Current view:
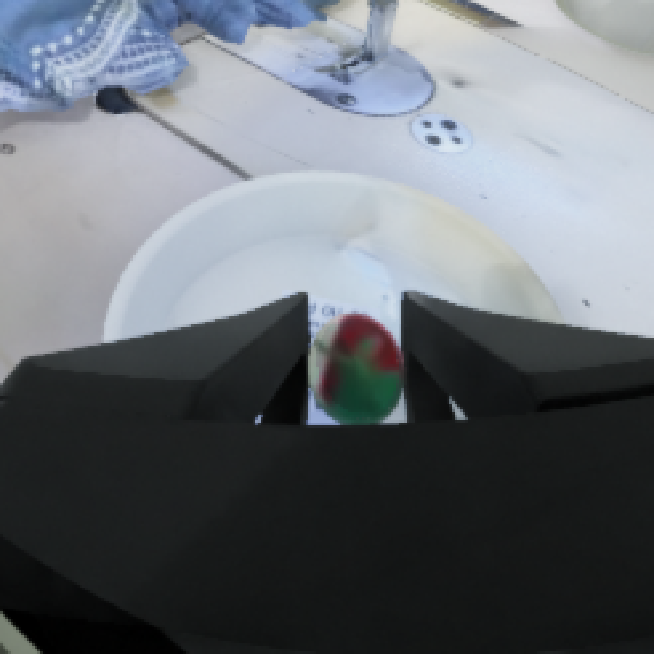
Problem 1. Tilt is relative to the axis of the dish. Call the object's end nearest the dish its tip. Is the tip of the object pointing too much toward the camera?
No
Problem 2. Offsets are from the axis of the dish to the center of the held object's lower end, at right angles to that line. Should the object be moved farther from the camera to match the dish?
Yes
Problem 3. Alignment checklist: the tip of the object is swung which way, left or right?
right
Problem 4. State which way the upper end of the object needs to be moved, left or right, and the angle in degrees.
Right, 8 degrees
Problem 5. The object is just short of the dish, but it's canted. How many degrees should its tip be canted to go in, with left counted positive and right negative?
+8°
